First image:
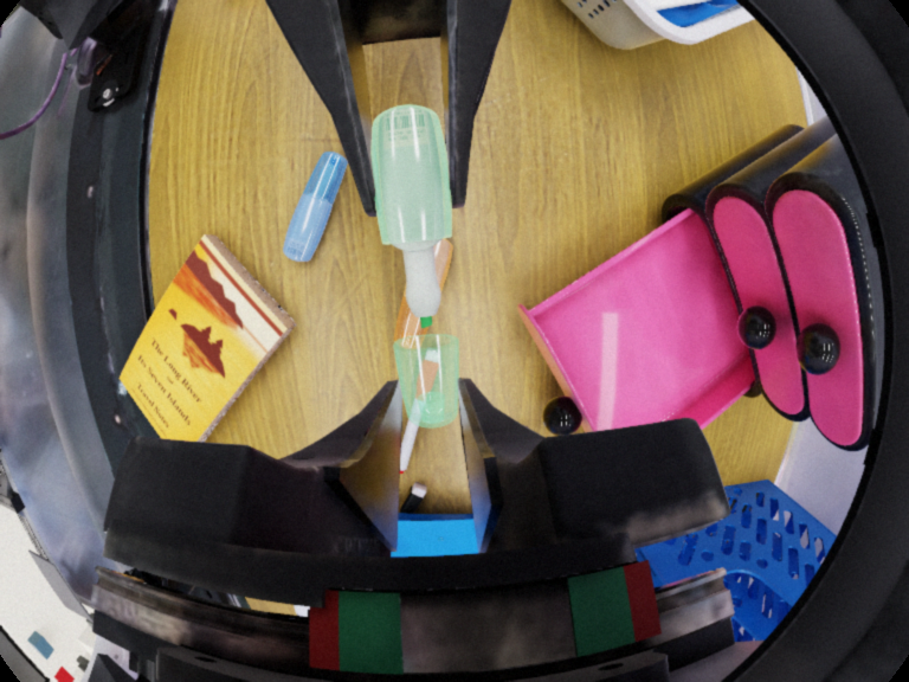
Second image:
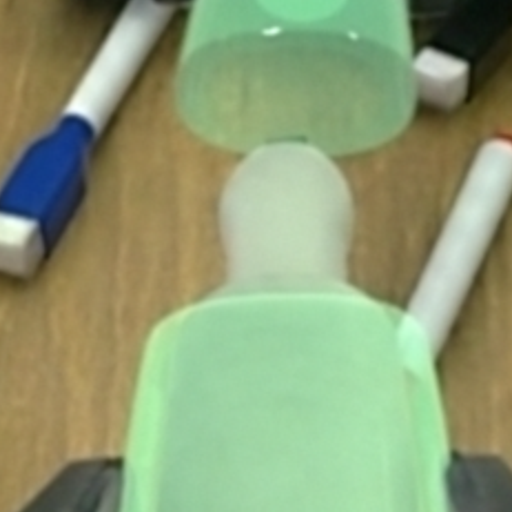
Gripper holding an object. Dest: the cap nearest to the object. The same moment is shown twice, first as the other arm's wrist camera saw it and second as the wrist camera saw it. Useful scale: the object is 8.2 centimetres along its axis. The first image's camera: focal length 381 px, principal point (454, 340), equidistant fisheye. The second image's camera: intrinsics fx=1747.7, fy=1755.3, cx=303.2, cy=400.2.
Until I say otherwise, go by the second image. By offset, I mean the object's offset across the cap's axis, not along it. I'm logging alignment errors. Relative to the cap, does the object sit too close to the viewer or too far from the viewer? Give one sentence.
It sits too far from the viewer.
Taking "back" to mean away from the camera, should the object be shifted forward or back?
forward
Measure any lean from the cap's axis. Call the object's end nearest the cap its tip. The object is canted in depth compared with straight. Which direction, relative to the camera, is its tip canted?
Toward the camera
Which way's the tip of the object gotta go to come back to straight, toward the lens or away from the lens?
Away
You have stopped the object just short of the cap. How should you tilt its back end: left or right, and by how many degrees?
Left, 2°
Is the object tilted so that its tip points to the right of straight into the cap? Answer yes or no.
no
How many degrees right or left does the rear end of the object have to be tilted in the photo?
2° left.
